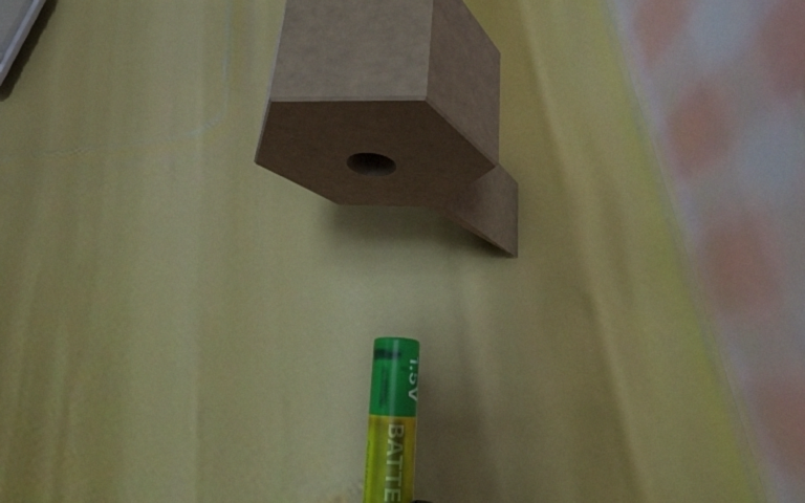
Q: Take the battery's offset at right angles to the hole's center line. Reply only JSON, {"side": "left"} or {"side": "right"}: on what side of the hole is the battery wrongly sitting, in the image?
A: {"side": "right"}

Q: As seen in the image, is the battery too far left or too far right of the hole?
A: Too far right

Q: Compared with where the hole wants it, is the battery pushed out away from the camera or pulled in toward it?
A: Pushed out
